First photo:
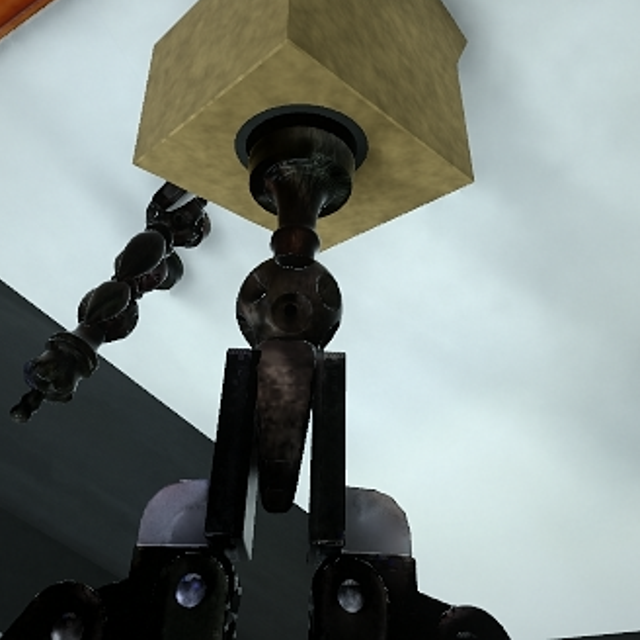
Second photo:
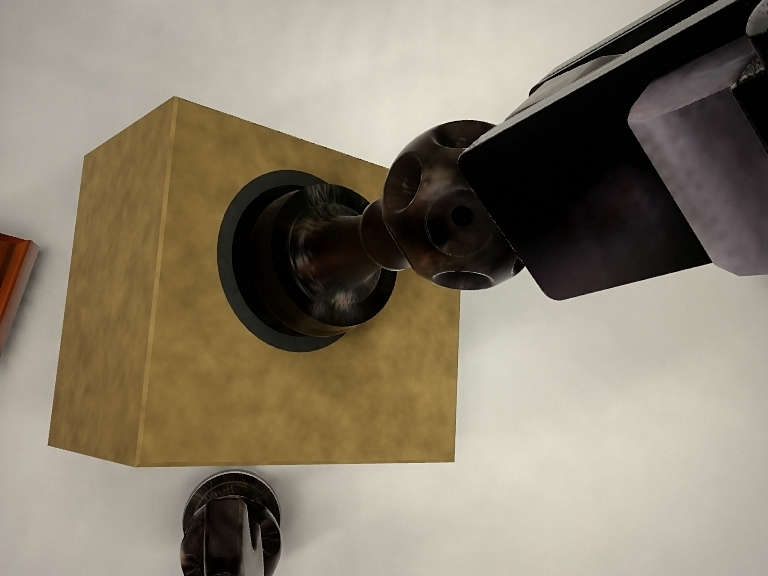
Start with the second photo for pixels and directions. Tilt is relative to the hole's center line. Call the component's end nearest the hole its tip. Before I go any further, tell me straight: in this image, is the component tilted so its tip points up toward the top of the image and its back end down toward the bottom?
No

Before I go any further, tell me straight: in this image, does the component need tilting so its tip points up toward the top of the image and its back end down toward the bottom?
Yes

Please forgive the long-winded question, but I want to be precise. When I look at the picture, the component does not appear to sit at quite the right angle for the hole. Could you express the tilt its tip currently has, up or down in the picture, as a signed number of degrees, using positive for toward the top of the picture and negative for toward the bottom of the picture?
-7°

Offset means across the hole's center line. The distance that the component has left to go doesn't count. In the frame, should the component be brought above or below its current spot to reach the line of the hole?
Above

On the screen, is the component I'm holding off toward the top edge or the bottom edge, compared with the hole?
bottom

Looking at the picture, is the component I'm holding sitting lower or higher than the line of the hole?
lower

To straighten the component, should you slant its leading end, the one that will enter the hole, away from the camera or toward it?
toward

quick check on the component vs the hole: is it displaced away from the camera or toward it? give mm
away from the camera, 0.8 mm

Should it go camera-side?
Yes.
